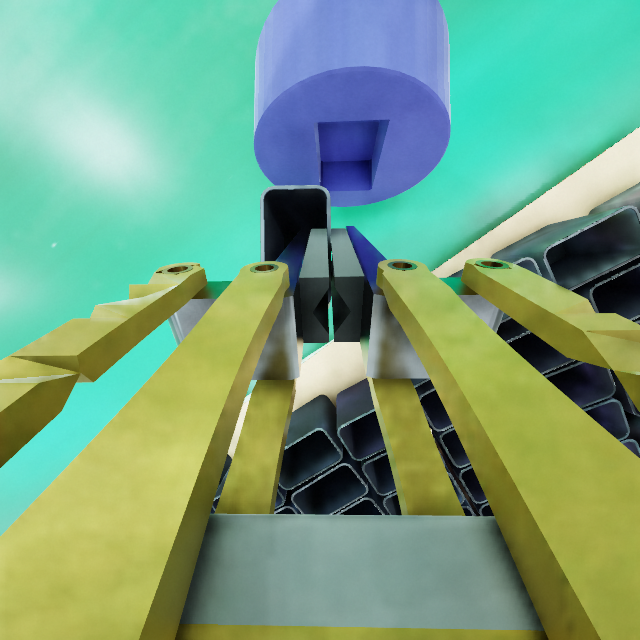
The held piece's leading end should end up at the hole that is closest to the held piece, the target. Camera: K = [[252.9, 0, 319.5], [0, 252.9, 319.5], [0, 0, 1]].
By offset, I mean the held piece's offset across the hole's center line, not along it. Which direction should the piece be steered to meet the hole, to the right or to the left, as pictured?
It should be steered to the right.
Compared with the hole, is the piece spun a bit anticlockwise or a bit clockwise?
clockwise
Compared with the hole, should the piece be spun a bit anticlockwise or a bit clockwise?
anticlockwise
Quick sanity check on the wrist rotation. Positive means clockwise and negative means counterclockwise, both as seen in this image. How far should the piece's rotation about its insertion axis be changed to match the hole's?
-2°
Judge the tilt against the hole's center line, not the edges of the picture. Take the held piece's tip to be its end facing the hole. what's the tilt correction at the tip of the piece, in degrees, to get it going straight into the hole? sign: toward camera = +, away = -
-2°
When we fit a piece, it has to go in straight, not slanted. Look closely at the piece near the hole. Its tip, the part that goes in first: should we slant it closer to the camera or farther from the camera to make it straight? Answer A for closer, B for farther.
B
